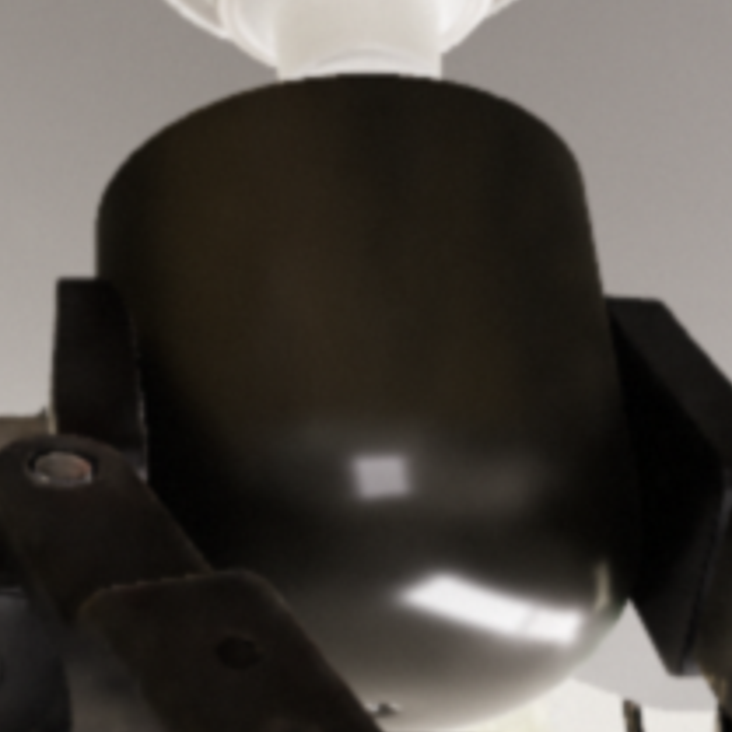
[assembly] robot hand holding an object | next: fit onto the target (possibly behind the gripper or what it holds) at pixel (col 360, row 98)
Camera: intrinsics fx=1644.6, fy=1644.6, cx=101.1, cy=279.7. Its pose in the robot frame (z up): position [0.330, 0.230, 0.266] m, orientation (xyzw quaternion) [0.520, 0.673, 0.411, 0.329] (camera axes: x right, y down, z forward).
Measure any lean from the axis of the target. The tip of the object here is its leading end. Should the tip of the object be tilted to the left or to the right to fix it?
The tip should be tilted to the right.
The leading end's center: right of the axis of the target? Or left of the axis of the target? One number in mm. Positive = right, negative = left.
-3.5
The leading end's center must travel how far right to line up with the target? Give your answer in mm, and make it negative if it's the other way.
3.5
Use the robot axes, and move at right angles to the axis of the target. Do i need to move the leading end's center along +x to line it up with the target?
No
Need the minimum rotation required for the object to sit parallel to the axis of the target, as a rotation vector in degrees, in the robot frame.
[-1, 6, 0]
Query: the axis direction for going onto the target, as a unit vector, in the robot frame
[0.00, 0.00, -1.00]
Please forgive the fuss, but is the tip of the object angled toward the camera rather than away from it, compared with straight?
No
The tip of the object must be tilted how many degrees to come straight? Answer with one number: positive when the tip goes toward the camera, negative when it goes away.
+6.1°
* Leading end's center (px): (336, 227)
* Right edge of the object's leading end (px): (583, 205)
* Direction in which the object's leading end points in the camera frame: [0.00, -0.84, 0.54]
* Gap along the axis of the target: 16.3 mm
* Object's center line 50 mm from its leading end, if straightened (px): (361, 693)
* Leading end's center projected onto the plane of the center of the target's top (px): (329, 99)
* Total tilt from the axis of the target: 6.4°
